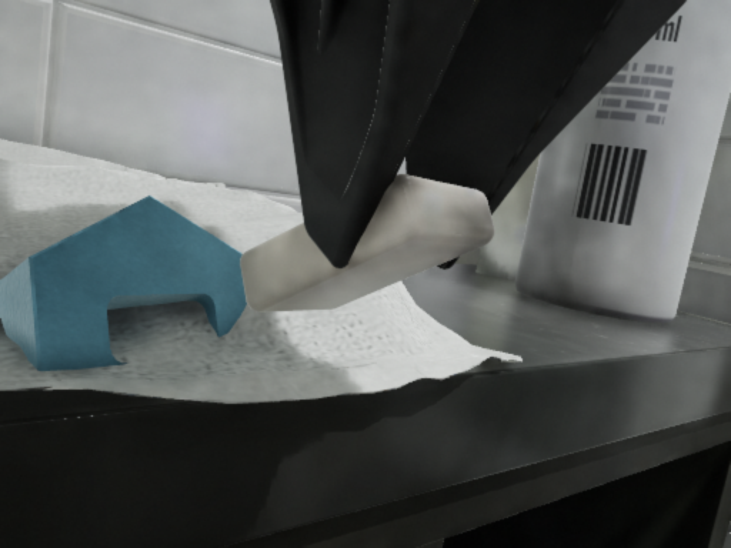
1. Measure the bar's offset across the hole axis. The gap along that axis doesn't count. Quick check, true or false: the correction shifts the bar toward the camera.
True
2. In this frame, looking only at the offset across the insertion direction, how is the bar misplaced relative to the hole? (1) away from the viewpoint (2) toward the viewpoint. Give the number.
1
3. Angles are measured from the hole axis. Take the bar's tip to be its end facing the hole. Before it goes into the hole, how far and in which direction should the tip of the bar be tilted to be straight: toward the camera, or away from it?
2° away from the camera
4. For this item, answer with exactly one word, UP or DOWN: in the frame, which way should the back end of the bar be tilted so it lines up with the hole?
DOWN
